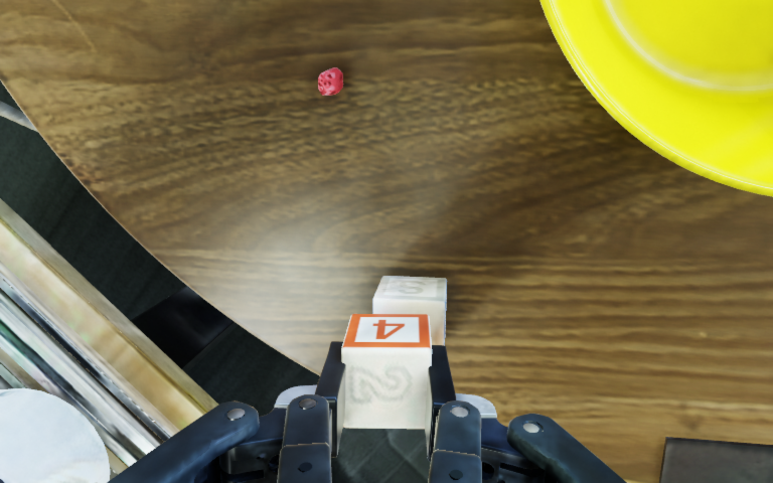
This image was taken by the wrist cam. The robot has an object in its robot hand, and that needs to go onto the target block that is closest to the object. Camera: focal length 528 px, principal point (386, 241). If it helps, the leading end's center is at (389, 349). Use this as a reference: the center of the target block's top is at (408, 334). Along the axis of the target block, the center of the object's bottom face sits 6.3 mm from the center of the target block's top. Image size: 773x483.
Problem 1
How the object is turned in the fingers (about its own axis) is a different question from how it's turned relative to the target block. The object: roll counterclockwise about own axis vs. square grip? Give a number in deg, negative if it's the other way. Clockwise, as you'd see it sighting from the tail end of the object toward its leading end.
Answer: 2
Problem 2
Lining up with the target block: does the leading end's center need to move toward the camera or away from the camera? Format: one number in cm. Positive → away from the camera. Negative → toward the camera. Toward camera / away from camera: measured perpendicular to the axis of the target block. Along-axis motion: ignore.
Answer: -0.54
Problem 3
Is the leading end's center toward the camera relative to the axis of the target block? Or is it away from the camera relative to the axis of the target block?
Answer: Away
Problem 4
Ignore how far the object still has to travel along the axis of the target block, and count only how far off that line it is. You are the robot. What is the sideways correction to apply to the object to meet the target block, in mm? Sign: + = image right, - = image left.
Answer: +5.5 mm
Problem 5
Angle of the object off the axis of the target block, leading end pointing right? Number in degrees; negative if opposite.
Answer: -5
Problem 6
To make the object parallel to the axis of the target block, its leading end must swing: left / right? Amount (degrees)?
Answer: 5° right
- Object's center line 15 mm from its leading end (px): (388, 368)
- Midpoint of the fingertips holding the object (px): (387, 367)
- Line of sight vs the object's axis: 26°
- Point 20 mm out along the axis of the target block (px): (403, 356)
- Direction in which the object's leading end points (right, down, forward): [0.04, -0.24, 0.97]
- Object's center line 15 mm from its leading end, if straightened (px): (384, 367)
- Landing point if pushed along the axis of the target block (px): (391, 343)
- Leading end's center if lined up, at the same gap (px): (406, 340)
